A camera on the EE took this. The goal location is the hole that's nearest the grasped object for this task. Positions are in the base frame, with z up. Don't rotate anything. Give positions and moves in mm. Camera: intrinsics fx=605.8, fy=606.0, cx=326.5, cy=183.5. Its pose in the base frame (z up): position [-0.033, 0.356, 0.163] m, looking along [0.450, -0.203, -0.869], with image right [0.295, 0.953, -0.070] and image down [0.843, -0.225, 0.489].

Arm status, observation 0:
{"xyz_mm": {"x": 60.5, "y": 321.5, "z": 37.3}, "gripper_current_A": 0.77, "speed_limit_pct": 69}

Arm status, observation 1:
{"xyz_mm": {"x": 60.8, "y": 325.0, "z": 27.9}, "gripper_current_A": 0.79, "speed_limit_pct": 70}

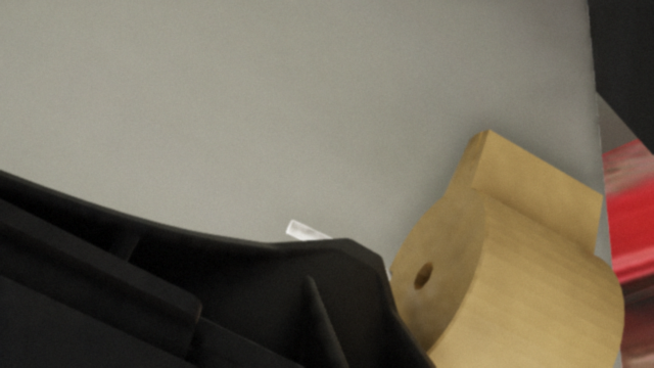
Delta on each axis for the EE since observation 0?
{"x": 0.3, "y": 3.5, "z": -9.4}
